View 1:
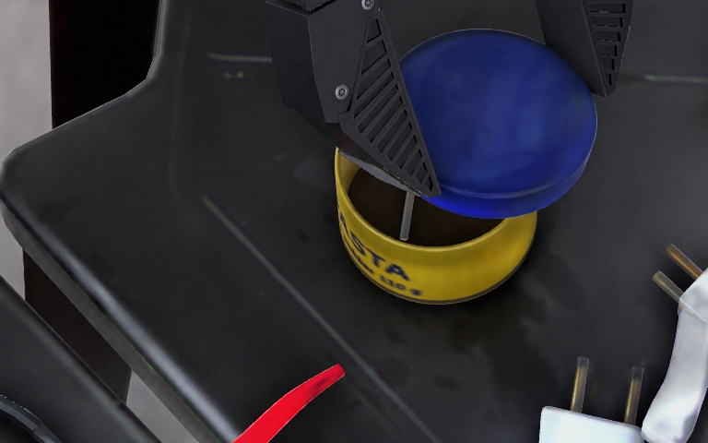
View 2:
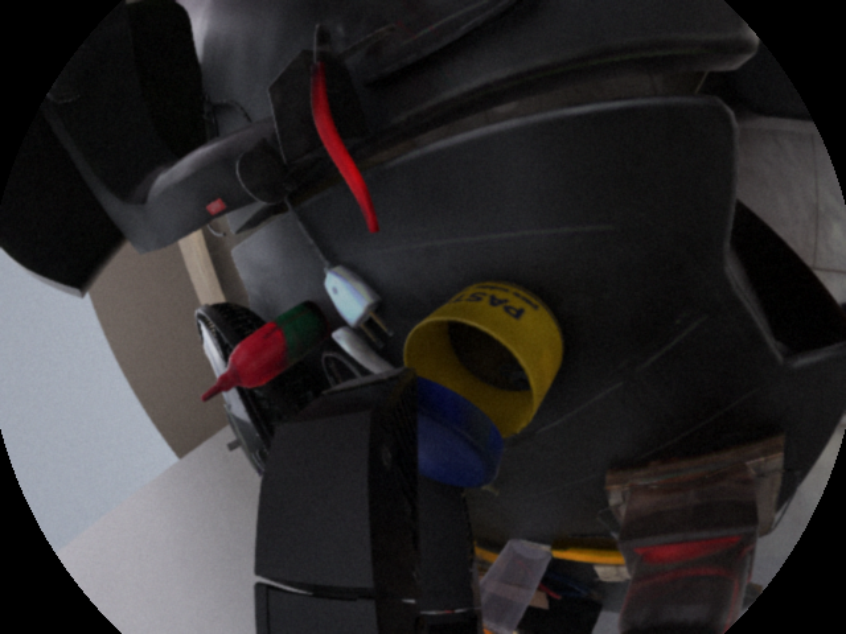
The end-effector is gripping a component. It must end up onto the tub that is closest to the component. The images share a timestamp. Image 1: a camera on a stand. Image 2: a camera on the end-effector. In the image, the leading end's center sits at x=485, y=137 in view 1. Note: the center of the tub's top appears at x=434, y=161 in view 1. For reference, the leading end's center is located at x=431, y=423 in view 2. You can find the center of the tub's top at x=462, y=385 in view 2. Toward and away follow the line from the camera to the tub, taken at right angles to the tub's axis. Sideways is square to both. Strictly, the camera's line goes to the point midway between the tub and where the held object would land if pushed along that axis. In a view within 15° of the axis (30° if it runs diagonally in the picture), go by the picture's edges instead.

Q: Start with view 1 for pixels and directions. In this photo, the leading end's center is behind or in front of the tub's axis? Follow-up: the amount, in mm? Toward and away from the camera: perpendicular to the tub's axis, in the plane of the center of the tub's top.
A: Behind, 1 mm
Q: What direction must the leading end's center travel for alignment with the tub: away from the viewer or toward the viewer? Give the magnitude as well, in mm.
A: Toward, 1 mm
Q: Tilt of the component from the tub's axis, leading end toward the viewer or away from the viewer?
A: Toward
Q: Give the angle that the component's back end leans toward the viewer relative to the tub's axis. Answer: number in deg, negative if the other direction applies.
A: -10
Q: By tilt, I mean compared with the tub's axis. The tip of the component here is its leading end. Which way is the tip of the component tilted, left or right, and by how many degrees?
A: Left, 4 degrees
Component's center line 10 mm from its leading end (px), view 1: x=487, y=117
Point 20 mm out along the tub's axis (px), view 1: x=433, y=131
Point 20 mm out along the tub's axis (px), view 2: x=437, y=416
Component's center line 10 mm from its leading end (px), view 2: x=421, y=441
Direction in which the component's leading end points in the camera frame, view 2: [0.46, -0.59, 0.66]
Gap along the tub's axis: 15 mm
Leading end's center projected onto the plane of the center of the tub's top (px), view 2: x=449, y=403
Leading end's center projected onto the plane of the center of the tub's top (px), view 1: x=484, y=158
